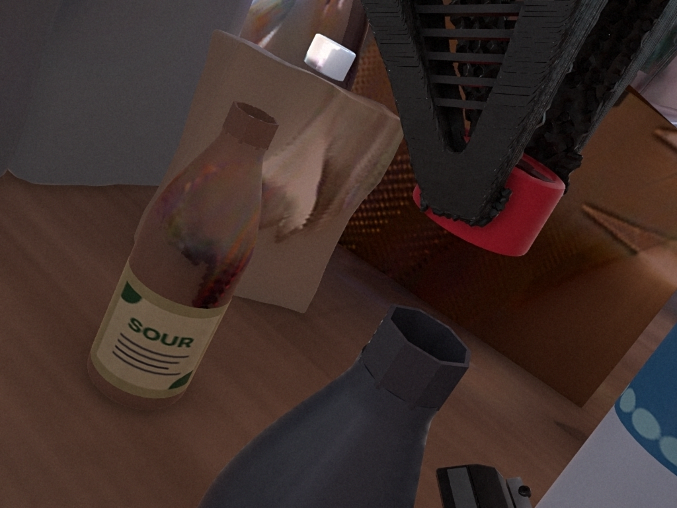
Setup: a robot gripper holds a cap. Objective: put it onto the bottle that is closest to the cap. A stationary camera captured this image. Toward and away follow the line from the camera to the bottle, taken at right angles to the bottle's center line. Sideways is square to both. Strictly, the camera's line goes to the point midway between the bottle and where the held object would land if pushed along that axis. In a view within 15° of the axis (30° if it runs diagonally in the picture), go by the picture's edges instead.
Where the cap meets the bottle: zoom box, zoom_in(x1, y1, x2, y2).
zoom_in(290, 60, 600, 370)
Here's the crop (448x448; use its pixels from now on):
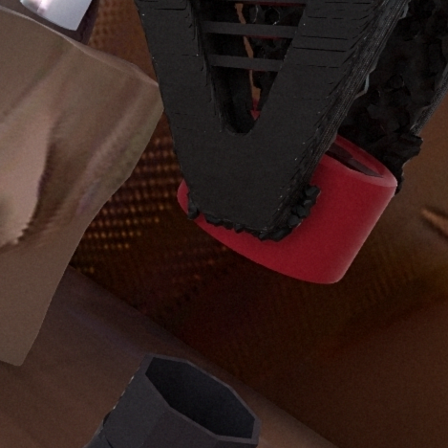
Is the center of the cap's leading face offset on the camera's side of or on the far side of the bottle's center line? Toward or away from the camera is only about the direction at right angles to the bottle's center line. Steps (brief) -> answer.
Leading end at (258, 233), bottle at (200, 396)
Gap along the axis ≈ 30.7 mm
Pushed straight on, it lands at (171, 371)
Its miss has a component of 4.8 px away from the camera
Scale that way ≈ 2.05 px/mm
Offset = 4.8 / 2.05 = 2.3 mm
Answer: far side
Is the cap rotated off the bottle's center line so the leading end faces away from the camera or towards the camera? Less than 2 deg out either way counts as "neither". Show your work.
Leading end at (258, 233)
10 mm back along its center line: (286, 183)
If it were straight, that would be at (289, 184)
The difference has a component of 0.7 px towards the camera
At about 0.9 px/mm, that's 0.7 / 0.9 = 0.8 mm
Its back end leans asin(0.8 / 10) = 5° that way, so its leading end points away from the camera
Answer: away
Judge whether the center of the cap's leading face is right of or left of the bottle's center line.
left
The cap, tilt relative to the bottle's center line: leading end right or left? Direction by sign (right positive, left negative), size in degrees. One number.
3
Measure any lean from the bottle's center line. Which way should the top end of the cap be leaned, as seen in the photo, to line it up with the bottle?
Right
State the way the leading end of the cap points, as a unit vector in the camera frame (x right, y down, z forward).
[-0.39, 0.83, 0.41]
